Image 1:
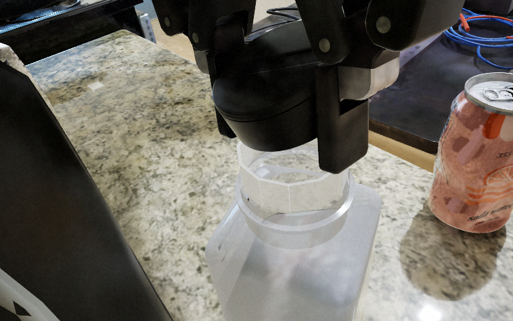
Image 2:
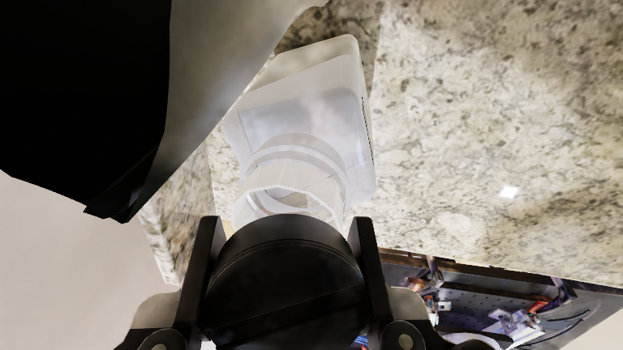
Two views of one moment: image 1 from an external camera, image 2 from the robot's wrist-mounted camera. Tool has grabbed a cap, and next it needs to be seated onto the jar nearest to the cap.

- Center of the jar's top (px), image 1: (292,146)
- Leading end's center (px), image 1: (293,102)
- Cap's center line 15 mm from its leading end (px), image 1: (278,73)
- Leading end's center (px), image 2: (286,273)
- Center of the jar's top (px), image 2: (284,228)
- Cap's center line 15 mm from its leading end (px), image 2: (287,304)
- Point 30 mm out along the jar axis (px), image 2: (266,297)
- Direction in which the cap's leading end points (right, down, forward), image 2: [-0.11, -0.35, 0.93]
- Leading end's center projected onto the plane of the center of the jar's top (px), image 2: (294,239)
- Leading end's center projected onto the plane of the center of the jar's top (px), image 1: (295,134)
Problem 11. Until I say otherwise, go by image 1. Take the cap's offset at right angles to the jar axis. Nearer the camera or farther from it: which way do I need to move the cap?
Nearer the camera.
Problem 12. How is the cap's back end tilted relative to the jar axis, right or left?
Left
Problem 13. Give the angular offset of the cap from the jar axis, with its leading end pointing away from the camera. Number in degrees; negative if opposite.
+5
